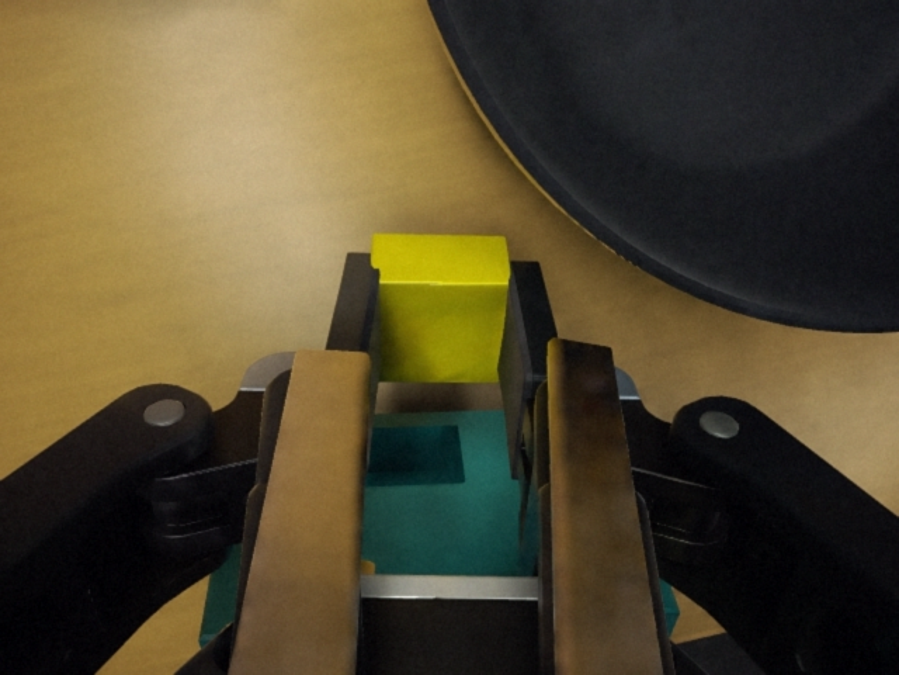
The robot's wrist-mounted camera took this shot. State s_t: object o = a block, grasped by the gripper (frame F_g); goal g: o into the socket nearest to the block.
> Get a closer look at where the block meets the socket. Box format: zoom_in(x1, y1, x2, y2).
zoom_in(260, 240, 650, 630)
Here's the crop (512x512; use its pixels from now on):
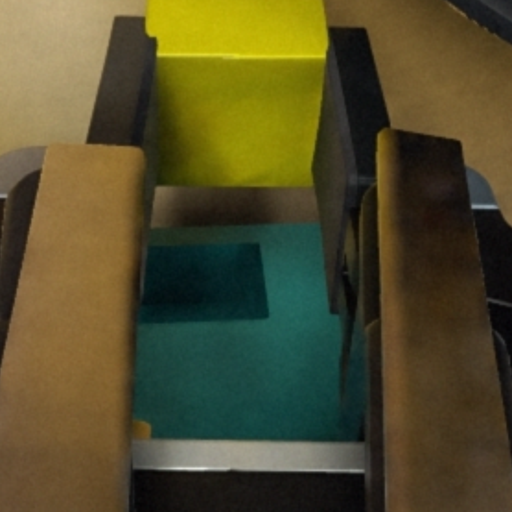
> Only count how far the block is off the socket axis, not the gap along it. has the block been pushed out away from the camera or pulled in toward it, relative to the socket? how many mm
pushed out away from the camera, 3.0 mm
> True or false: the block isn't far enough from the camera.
False
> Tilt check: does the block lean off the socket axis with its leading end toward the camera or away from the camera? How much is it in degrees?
Away, 4°
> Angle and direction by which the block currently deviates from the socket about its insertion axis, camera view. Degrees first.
3° clockwise
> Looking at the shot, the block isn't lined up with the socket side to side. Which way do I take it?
Left
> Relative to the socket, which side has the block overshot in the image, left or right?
Right
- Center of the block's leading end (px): (229, 153)
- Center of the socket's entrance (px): (183, 282)
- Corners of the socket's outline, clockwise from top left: (101, 248), (259, 242), (270, 318), (99, 325)
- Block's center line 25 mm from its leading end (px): (236, 28)
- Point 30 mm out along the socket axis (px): (183, 149)
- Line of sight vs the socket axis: 42°
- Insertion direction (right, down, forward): [-0.04, 0.78, 0.63]
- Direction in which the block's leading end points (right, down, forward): [-0.05, 0.72, 0.69]
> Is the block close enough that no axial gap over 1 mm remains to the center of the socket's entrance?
No
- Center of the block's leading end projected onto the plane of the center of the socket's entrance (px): (225, 270)
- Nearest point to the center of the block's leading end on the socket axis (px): (183, 165)
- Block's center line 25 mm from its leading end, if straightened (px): (235, 20)
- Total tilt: 4°
